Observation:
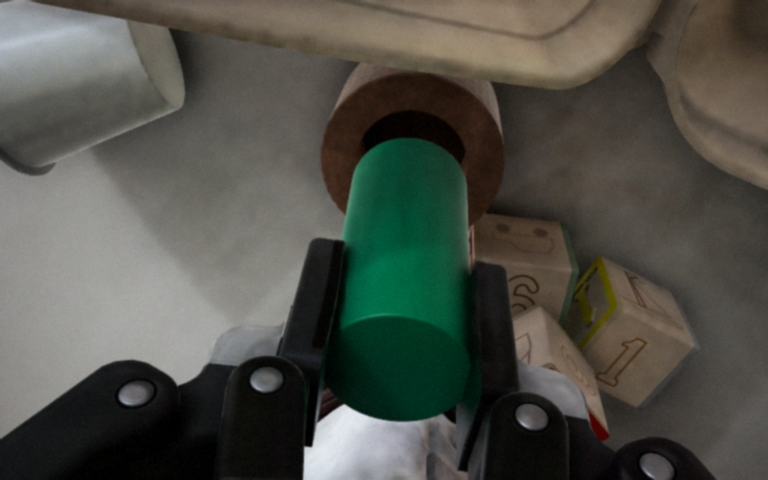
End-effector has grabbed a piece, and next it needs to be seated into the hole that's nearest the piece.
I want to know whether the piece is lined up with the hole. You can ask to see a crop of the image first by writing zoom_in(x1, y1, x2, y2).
zoom_in(220, 70, 630, 480)
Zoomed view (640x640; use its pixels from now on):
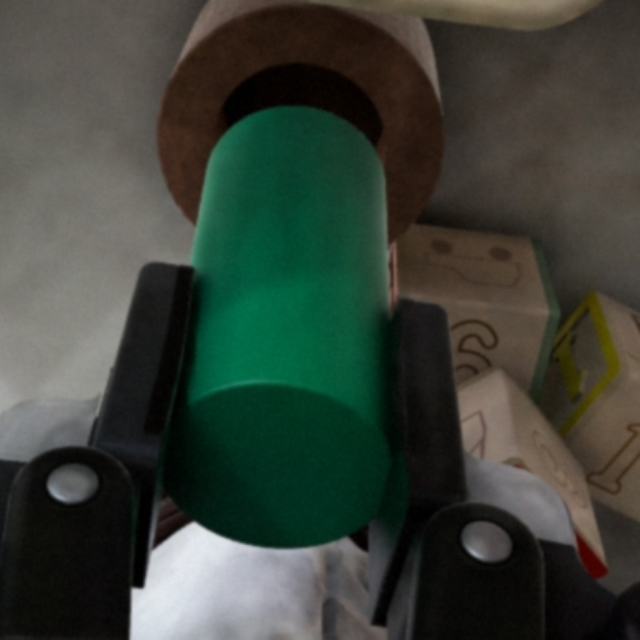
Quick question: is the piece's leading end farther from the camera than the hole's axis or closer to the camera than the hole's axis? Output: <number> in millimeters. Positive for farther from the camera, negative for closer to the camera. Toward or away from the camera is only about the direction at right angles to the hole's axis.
-0.8
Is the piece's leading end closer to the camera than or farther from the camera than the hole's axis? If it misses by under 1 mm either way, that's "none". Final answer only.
none
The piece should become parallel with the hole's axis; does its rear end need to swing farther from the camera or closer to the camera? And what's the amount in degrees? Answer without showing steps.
closer, 8°
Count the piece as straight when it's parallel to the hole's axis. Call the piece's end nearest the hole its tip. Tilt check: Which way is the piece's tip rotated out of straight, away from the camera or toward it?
The tip is rotated 8° toward the camera.
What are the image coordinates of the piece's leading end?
(295, 184)
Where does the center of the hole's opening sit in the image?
(299, 147)
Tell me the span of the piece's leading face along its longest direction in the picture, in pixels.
179 px
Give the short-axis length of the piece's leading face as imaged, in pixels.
151 px
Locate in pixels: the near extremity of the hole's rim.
(310, 63)
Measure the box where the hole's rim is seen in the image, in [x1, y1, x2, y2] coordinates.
[213, 62, 386, 226]
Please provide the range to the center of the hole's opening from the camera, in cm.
20.0 cm
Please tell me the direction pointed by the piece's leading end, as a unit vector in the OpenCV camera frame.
[0.07, -0.61, 0.79]
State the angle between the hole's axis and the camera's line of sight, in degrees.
23°
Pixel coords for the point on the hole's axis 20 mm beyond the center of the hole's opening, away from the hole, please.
(292, 197)
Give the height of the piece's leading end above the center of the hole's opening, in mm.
16.5 mm
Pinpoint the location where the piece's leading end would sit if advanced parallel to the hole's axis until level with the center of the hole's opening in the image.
(300, 143)
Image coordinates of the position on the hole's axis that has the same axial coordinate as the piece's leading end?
(293, 188)
